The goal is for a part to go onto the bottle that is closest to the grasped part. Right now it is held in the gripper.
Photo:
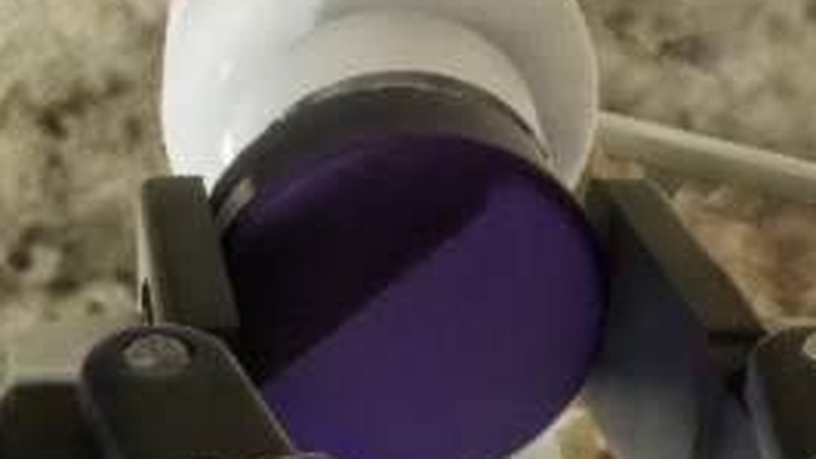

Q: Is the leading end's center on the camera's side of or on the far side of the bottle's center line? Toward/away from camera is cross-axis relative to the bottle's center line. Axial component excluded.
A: Far side

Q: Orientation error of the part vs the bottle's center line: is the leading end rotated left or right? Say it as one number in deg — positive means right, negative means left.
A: -8.5

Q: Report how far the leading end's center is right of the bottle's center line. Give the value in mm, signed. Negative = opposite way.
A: -2.1

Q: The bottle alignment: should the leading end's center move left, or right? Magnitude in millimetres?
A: Right, 2.1 mm

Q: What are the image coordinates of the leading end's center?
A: (377, 261)

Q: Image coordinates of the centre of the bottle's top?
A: (392, 217)

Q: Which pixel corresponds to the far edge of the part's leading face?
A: (399, 418)

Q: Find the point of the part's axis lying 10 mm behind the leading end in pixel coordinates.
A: (398, 309)

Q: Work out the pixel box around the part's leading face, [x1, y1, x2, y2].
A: [186, 83, 566, 422]

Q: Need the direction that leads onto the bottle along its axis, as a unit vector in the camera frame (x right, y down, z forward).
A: [0.08, -0.52, 0.85]

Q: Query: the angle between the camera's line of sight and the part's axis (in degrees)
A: 30.8 deg

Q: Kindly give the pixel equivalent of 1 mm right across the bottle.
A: 9.7

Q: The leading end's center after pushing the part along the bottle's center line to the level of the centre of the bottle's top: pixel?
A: (374, 241)

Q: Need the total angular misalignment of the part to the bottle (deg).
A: 8.9 deg
